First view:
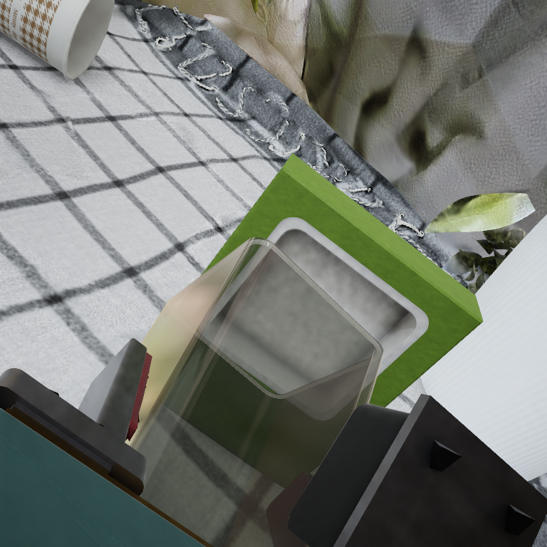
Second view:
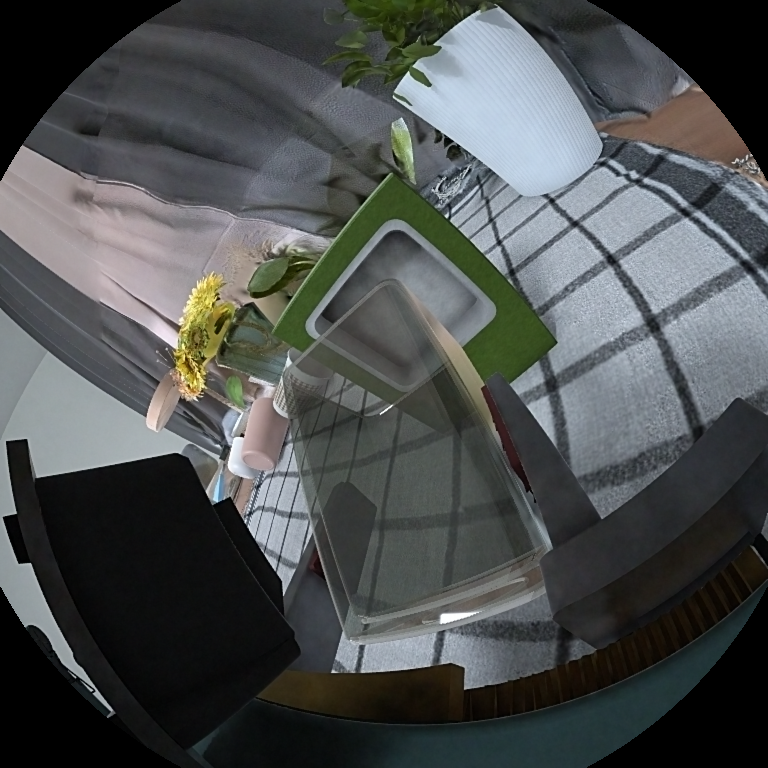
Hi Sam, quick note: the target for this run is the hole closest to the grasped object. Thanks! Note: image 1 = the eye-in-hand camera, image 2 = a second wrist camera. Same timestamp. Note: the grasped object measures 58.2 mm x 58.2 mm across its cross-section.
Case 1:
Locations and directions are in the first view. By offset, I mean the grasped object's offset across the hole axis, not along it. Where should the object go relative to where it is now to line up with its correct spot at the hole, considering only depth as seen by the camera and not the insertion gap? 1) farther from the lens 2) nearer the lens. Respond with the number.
1

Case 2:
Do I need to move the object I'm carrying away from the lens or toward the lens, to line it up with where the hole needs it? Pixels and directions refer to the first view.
I need to move it away from the lens.

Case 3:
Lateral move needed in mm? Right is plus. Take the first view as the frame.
13.0 mm

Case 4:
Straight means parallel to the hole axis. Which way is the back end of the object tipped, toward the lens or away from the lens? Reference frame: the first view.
Away from the lens

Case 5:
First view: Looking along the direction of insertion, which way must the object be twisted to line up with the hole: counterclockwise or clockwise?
counterclockwise

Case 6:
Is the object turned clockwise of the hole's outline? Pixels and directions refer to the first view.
Yes.

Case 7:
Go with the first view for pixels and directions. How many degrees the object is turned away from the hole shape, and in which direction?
10° clockwise

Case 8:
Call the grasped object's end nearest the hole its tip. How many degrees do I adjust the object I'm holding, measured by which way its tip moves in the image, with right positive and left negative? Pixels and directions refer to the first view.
-4°

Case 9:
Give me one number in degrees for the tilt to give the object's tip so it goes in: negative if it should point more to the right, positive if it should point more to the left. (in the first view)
+4°
